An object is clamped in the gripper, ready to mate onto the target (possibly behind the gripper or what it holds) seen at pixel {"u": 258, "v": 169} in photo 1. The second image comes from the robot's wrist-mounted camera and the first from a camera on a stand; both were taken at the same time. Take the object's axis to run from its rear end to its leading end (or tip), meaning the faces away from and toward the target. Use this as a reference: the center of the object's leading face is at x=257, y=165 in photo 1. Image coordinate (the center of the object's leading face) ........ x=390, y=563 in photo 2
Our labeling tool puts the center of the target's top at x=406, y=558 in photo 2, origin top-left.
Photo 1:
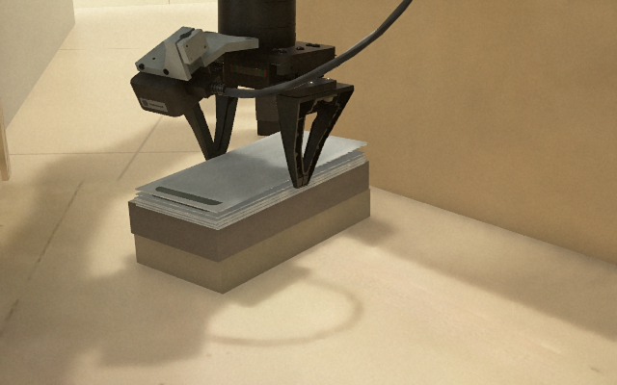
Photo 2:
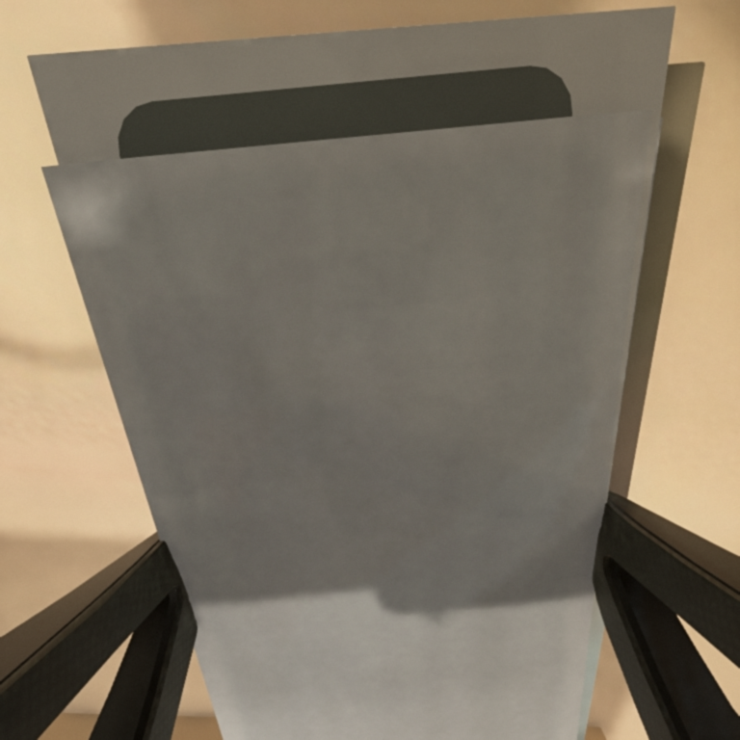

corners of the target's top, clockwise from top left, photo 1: x=137, y=190, x=286, y=135, x=365, y=151, x=221, y=214
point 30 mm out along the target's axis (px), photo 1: x=256, y=133
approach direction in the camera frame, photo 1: [0.02, 0.94, 0.34]
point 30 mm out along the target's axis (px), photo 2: x=426, y=706
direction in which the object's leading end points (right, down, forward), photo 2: [-0.03, -0.37, 0.93]
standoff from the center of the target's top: 5 mm
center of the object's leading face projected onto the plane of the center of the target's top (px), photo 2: x=388, y=544
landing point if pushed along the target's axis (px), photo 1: x=258, y=172

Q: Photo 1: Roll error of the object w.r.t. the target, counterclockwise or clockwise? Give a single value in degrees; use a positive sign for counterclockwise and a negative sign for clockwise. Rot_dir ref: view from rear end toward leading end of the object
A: 0

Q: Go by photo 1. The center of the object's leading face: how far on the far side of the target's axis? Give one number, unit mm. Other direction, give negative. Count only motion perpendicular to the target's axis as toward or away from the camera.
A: -6

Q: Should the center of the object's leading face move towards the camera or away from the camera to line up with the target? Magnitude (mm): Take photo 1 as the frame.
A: 6 mm away

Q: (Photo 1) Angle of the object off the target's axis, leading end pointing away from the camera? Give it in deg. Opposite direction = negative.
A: 1

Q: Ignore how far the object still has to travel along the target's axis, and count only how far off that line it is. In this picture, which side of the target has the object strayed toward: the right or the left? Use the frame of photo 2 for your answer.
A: It has strayed toward the left.

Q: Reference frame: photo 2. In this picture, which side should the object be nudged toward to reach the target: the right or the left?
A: It should be nudged toward the right.
